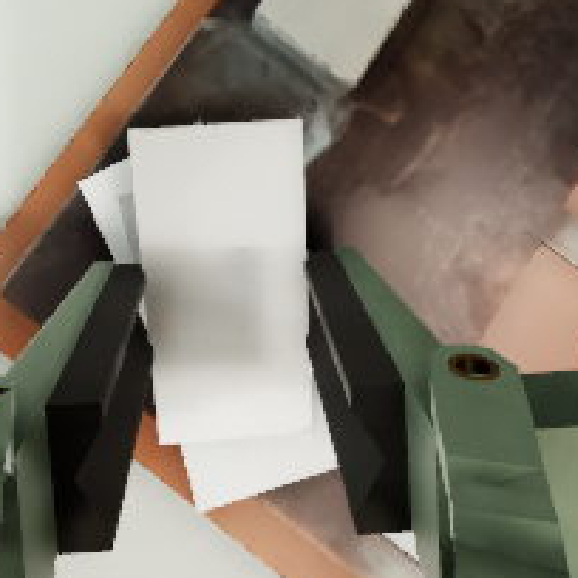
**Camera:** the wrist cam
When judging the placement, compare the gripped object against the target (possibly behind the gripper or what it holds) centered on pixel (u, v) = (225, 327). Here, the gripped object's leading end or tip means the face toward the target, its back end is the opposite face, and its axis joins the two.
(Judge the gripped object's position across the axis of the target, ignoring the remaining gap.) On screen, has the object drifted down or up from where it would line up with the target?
Up

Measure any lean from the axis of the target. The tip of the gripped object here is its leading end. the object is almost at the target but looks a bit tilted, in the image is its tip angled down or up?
its tip is angled up.

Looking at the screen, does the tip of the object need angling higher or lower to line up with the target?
Lower

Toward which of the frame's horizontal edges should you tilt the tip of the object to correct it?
Toward the bottom edge

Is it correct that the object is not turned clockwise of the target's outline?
No

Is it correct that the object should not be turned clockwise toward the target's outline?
Yes
